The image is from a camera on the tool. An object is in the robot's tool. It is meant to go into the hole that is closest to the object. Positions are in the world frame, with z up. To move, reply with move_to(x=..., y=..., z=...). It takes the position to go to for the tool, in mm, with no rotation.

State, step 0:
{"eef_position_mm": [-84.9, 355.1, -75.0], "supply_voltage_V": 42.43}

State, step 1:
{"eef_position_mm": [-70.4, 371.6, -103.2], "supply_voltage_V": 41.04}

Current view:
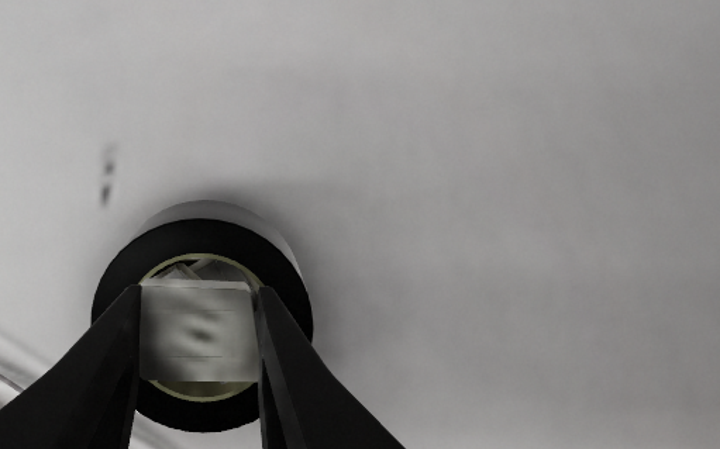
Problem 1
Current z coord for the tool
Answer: -103.2 mm
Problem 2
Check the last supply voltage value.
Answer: 41.04 V
